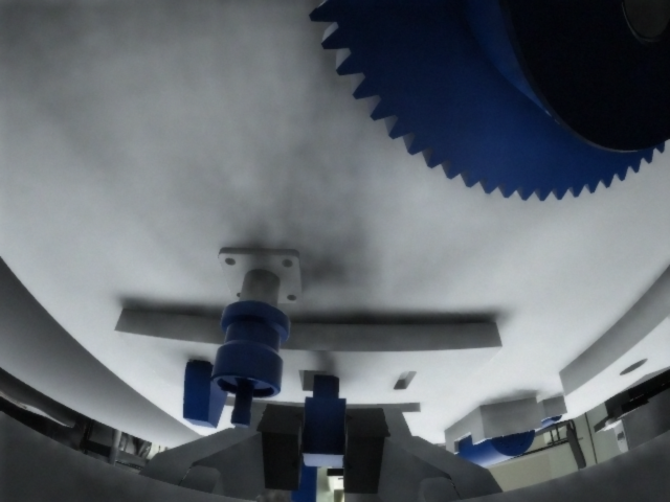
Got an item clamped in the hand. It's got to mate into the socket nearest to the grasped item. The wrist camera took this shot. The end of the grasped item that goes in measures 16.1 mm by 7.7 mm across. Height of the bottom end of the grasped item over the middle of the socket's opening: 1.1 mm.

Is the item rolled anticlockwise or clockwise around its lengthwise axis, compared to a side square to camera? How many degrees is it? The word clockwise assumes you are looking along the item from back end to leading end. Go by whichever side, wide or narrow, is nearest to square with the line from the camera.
1.0° anticlockwise
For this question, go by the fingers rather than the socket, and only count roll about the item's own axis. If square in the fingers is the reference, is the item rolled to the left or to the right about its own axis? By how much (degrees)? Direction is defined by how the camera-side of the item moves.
0.4° left
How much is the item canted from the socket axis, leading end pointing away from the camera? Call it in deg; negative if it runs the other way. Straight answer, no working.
4.4
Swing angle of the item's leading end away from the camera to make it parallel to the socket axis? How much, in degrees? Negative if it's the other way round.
-4.4
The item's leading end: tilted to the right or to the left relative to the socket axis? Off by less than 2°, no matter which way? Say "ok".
ok
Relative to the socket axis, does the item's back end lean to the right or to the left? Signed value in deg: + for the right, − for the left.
-0.9
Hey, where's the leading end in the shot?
(326, 385)
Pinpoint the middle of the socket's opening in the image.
(317, 382)
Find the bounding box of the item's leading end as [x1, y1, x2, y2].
[314, 374, 339, 394]
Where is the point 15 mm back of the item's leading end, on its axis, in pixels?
(324, 429)
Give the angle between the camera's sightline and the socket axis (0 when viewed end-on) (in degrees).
69.9
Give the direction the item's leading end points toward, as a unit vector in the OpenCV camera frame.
[0.03, -0.67, 0.74]
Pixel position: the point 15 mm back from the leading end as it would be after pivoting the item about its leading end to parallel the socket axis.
(325, 429)
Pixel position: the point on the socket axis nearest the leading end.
(316, 385)
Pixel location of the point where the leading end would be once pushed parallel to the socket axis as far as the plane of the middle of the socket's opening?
(326, 382)
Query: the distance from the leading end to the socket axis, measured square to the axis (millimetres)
3
